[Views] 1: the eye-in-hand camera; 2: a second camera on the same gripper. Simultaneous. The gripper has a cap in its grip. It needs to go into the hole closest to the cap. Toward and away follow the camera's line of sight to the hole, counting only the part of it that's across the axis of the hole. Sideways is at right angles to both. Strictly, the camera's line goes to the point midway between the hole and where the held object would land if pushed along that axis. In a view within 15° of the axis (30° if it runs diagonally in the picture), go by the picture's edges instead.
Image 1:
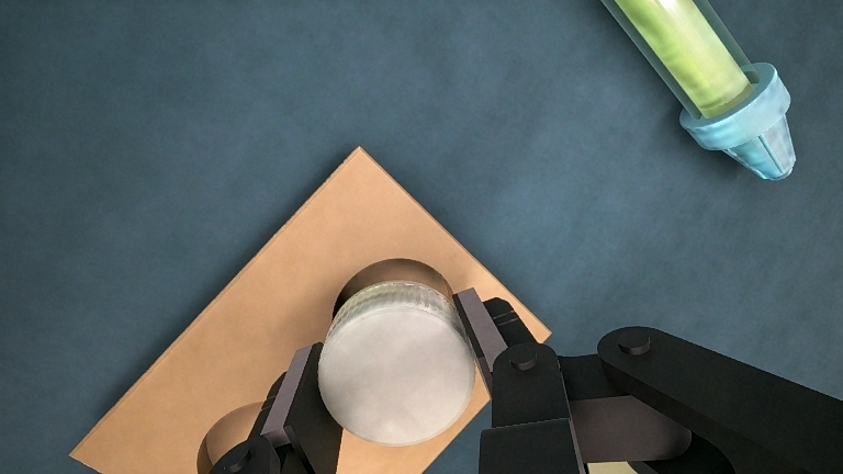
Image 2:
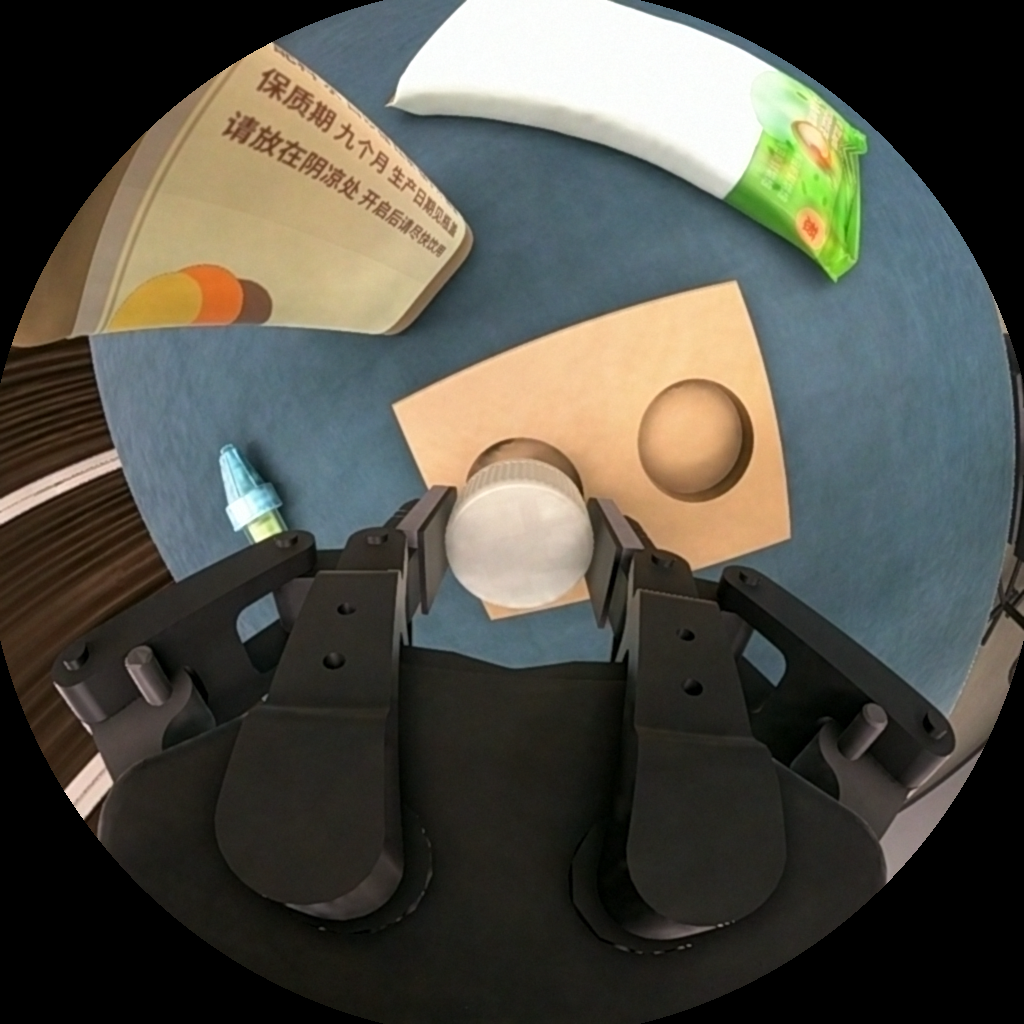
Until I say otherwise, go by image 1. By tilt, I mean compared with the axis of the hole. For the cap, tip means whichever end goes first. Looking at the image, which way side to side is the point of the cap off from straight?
Right
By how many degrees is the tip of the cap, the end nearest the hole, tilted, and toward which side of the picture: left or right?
9° to the right
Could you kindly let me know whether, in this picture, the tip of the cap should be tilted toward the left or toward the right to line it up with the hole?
The tip should be tilted toward the left.
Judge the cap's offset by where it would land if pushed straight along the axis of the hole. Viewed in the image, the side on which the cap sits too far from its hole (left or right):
Left
